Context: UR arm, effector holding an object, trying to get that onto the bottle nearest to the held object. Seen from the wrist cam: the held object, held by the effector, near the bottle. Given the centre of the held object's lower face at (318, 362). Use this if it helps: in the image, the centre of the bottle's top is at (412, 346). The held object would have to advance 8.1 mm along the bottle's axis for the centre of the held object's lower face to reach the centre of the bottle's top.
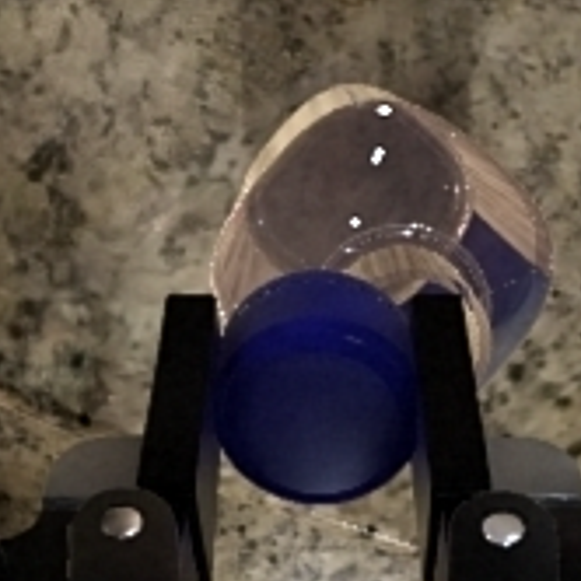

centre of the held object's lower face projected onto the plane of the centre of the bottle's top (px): (317, 347)
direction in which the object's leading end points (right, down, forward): [-0.08, -0.14, 0.99]
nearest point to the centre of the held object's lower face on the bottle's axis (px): (418, 361)
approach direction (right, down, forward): [-0.10, 0.00, 0.99]

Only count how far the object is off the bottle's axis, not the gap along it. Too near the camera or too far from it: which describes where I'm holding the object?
Too near the camera.

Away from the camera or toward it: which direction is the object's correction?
Away from the camera.

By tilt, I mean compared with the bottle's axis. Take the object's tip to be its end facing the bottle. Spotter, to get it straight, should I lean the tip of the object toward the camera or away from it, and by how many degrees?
Away from the camera, 7°
